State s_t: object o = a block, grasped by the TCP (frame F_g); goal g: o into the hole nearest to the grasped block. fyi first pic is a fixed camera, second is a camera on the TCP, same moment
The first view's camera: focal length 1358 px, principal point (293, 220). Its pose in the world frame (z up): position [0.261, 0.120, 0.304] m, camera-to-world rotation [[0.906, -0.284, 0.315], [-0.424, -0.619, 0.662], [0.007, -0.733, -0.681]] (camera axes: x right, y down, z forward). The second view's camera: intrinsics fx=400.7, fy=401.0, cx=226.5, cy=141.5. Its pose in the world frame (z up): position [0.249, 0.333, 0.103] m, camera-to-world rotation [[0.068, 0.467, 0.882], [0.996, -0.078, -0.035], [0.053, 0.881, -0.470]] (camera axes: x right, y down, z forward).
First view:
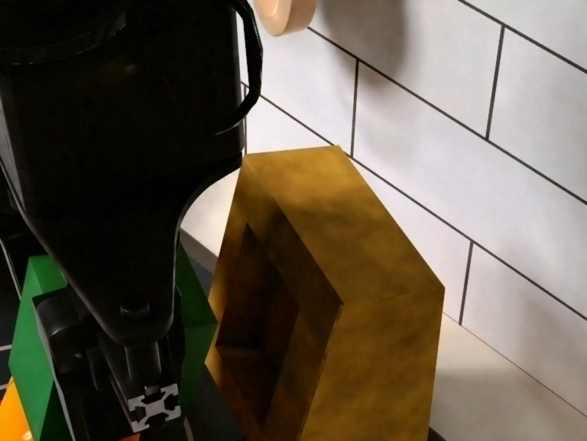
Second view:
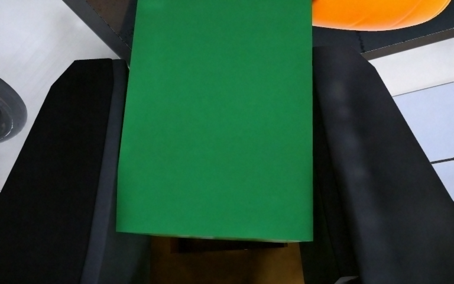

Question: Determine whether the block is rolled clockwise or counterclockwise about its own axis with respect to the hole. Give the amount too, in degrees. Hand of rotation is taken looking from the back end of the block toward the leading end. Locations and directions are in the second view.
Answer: Clockwise, 6°

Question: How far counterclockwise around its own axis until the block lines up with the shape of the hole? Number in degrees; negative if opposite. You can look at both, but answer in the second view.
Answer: +6

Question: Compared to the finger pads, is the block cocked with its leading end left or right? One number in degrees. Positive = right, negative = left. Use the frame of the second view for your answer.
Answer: 0

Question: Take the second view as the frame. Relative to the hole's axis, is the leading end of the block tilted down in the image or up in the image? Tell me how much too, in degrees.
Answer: 0°

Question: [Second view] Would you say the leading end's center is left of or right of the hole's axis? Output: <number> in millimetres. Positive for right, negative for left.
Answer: +1.8

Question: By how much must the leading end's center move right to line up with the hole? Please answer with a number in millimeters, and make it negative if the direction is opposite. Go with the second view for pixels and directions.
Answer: -1.8

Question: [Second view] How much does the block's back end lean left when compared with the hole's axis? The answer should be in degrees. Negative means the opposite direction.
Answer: -1

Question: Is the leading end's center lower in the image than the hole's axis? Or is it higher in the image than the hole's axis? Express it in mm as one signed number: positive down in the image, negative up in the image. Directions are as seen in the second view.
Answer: 0.0
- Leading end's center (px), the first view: (181, 333)
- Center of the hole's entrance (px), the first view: (254, 327)
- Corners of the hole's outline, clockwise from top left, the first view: (246, 221), (300, 306), (262, 432), (214, 346)
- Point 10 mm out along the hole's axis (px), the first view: (217, 333)
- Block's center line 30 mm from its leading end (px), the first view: (60, 351)
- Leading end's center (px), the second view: (227, 154)
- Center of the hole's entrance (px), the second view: (224, 169)
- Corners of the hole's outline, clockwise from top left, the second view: (168, 100), (274, 93), (287, 247), (170, 253)
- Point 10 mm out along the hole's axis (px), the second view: (222, 162)
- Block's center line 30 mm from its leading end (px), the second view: (220, 111)
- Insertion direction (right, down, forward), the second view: [0.05, 0.25, 0.97]
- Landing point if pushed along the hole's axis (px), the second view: (231, 169)
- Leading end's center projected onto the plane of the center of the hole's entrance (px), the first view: (251, 322)

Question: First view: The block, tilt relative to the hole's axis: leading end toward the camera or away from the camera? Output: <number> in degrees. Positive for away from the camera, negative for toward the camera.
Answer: 0
